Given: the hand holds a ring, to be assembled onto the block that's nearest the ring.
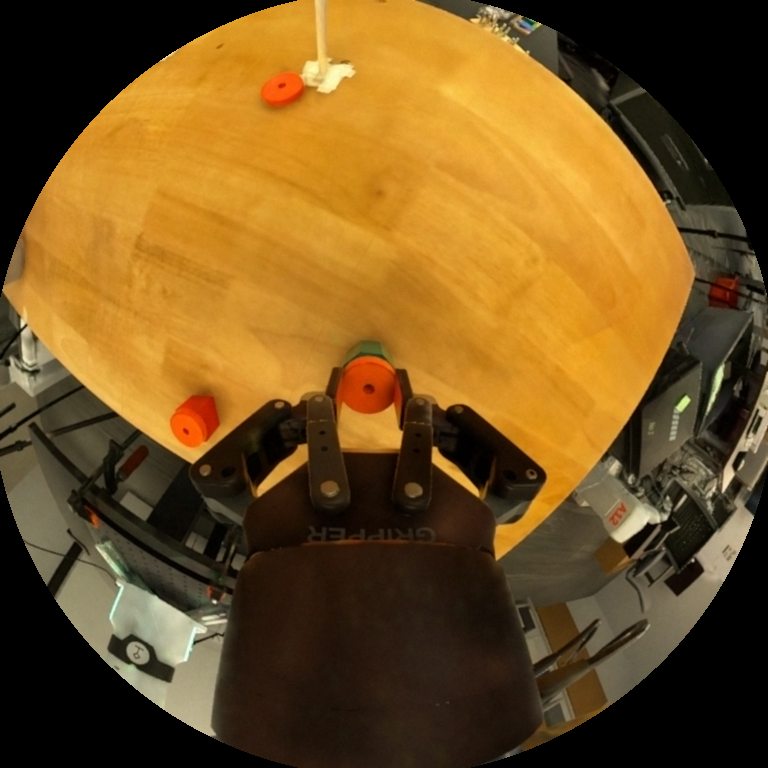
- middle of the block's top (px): (368, 378)
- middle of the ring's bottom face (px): (368, 382)
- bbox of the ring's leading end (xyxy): [340, 356, 397, 406]
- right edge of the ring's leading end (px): (397, 382)
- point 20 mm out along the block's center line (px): (368, 390)
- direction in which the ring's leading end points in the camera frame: [-0.04, -0.47, 0.88]
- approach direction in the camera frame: [-0.06, -0.39, 0.92]
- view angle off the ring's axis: 28 degrees
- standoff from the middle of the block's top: 13 mm
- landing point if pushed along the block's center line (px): (368, 375)
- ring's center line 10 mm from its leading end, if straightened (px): (369, 388)
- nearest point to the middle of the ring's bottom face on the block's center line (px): (368, 386)
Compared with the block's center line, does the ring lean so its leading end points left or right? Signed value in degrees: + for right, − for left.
1
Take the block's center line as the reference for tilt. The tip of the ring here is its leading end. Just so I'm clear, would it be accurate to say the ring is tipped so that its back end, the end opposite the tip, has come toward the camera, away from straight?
No
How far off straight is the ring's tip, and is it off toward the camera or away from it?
5°, toward the camera
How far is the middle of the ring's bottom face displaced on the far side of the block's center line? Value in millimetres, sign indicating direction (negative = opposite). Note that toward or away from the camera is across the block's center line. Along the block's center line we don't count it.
-3
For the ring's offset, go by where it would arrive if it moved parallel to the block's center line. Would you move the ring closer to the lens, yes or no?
No
